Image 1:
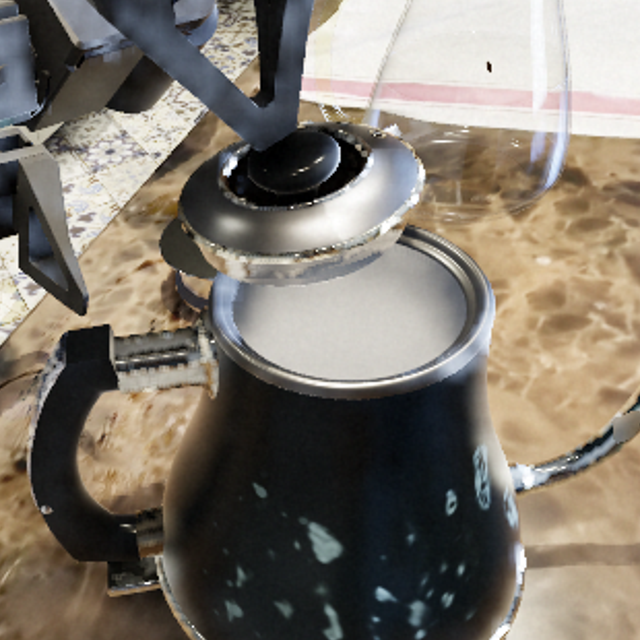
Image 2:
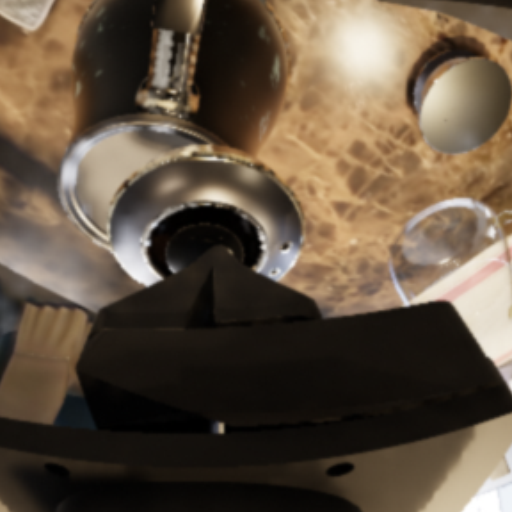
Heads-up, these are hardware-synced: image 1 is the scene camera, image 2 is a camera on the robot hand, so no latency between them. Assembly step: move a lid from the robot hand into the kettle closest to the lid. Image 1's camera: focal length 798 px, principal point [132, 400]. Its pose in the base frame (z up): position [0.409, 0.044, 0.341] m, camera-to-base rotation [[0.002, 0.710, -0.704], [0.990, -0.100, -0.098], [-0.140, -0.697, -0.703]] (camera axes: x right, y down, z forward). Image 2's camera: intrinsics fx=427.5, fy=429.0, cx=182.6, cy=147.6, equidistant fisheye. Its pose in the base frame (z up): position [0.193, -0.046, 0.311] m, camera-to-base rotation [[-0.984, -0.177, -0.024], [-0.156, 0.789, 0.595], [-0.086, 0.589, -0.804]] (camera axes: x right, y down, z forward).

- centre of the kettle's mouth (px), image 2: [152, 204]
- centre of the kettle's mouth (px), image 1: [345, 291]
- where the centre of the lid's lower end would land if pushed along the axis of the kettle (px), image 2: [207, 195]
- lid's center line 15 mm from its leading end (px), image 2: [205, 239]
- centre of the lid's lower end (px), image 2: [206, 215]
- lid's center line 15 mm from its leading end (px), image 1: [295, 184]
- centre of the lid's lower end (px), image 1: [300, 222]
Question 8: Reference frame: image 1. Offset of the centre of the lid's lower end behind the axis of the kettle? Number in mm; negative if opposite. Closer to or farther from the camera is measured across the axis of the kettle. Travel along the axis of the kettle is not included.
21.2
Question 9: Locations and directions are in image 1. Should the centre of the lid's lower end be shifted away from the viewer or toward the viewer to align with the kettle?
toward
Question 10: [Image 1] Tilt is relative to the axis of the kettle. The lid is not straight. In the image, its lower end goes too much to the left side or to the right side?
right
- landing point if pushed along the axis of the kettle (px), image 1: [299, 253]
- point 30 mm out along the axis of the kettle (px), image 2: [142, 254]
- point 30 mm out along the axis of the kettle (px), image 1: [350, 213]
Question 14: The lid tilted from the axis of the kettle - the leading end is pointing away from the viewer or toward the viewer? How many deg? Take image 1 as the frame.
away, 1°
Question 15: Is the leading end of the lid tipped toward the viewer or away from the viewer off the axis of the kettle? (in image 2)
away
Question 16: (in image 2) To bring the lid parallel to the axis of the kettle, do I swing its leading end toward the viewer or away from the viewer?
toward
